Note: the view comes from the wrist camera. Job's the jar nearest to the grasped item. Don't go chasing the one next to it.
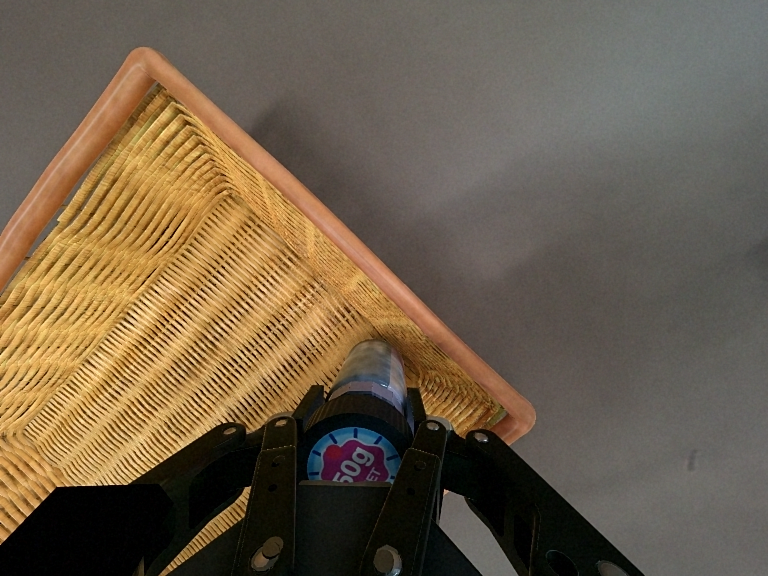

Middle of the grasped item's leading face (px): [358, 445]
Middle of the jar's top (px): [361, 431]
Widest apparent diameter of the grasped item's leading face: 112 px
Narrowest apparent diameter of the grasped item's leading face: 100 px
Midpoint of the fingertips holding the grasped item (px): [366, 401]
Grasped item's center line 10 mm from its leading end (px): [355, 463]
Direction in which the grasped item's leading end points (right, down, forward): [0.02, -0.14, 0.99]
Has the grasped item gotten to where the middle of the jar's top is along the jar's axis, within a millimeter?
No
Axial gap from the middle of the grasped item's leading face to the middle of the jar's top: 12.2 mm
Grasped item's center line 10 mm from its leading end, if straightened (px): [354, 463]
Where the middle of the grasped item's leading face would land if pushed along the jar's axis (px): [362, 427]
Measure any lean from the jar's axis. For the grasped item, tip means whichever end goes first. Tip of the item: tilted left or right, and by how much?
Left by 2°
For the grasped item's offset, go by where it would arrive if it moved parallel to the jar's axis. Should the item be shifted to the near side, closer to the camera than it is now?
No
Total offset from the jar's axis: 2.5 mm
